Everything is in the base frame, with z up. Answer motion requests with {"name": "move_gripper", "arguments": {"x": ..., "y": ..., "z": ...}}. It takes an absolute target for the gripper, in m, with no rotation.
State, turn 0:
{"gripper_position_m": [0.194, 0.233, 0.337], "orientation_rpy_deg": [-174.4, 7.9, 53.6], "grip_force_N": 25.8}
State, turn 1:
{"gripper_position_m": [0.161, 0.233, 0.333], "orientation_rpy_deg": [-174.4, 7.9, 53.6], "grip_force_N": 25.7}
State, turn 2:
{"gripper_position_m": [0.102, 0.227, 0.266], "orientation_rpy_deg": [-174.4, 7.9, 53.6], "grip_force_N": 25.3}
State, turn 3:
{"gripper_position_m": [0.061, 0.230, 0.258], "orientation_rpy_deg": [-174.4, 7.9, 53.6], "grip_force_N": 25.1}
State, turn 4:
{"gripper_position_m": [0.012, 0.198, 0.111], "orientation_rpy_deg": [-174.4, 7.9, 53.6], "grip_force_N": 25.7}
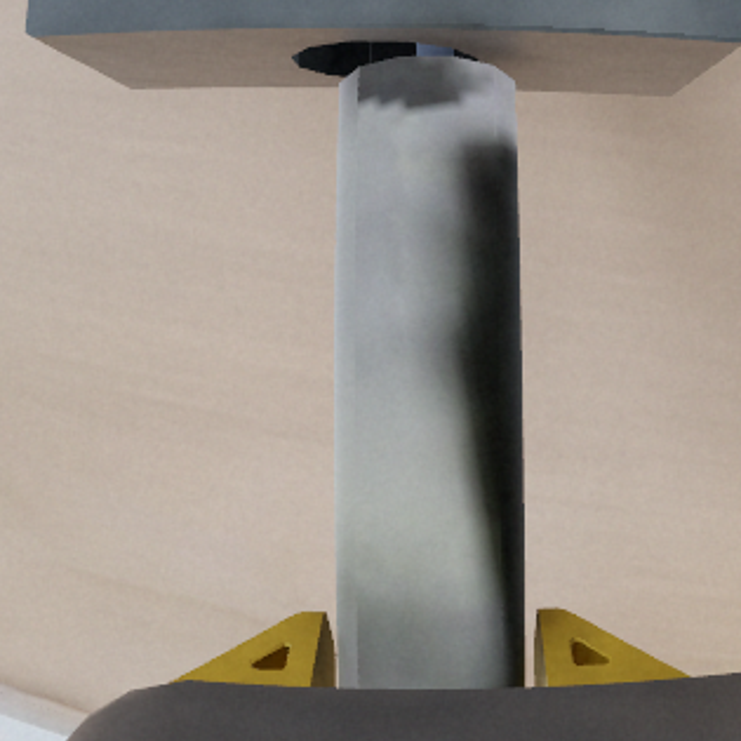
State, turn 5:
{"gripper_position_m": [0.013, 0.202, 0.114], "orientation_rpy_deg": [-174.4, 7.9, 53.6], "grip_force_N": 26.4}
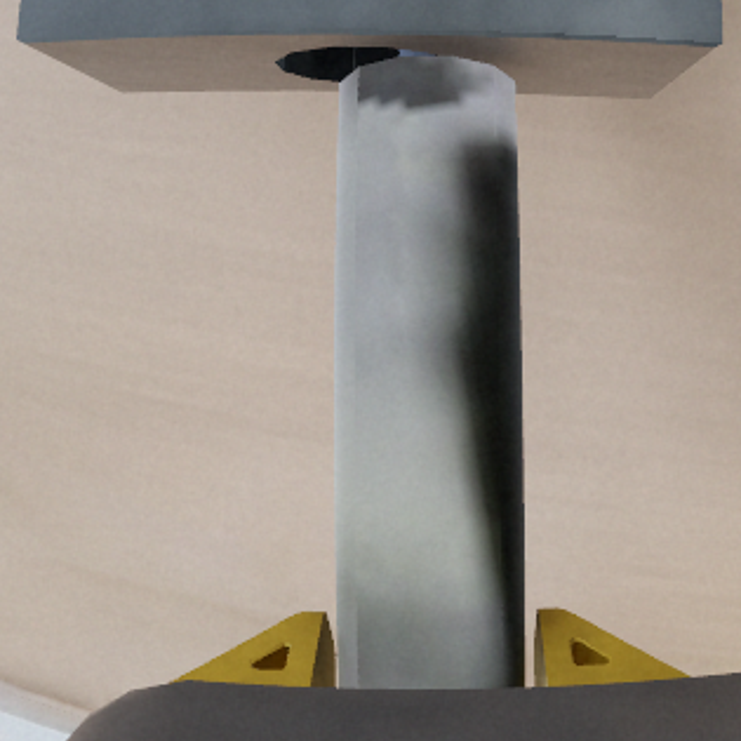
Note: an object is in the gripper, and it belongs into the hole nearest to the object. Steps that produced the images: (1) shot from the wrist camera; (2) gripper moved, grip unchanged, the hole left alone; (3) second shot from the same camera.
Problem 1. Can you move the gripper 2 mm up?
{"name": "move_gripper", "arguments": {"x": 0.013, "y": 0.202, "z": 0.116}}
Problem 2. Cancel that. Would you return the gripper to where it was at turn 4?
{"name": "move_gripper", "arguments": {"x": 0.012, "y": 0.198, "z": 0.111}}
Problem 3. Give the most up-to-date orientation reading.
[-174.4, 7.9, 53.6]
